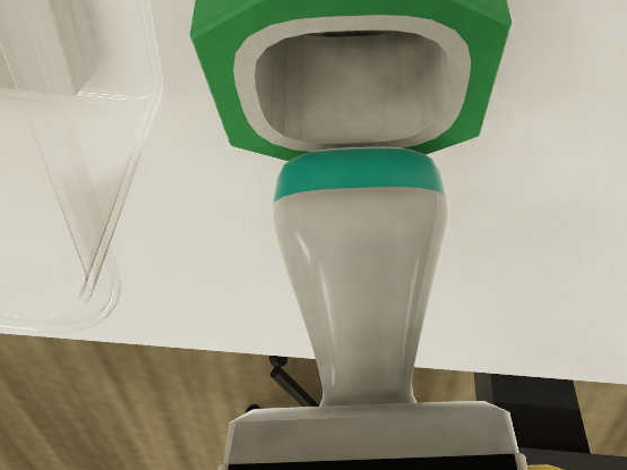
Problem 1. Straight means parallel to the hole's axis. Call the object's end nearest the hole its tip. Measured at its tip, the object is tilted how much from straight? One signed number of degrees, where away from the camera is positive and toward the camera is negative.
-8°

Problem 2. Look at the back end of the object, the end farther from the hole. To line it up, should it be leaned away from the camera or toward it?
Toward it

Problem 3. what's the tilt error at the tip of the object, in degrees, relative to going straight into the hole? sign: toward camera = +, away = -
+8°

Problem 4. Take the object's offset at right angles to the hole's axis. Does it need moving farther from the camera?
No.

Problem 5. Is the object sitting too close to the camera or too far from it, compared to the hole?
Too far

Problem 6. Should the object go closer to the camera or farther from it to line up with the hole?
Closer
